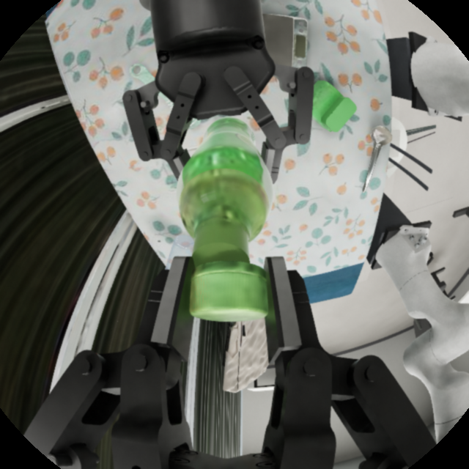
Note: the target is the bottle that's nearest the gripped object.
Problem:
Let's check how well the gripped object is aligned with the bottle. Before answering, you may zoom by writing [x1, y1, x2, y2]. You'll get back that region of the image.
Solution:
[160, 210, 290, 340]
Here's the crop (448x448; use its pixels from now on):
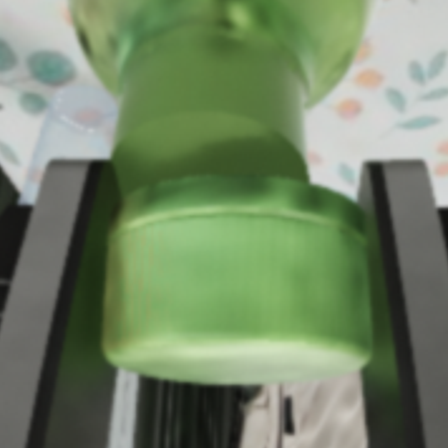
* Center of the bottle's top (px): x=207, y=185
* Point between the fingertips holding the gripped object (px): x=237, y=251
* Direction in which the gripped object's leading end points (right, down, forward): [0.00, -0.84, 0.54]
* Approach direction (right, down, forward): [0.00, -0.66, 0.75]
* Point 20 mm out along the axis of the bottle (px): x=198, y=328
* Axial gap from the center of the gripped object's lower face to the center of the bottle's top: 6.1 mm
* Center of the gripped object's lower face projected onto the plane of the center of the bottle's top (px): x=239, y=188
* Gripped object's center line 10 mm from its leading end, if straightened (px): x=236, y=300
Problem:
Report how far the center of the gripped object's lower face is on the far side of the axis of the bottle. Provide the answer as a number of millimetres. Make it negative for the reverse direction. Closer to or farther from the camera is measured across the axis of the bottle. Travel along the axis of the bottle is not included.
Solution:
0.2
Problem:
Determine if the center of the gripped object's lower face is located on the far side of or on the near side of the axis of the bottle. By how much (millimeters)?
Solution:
0.2 mm to the far side
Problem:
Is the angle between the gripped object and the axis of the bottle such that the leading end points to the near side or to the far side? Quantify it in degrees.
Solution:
16 degrees to the near side
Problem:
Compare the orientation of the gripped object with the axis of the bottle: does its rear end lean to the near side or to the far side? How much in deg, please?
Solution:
16 degrees to the far side
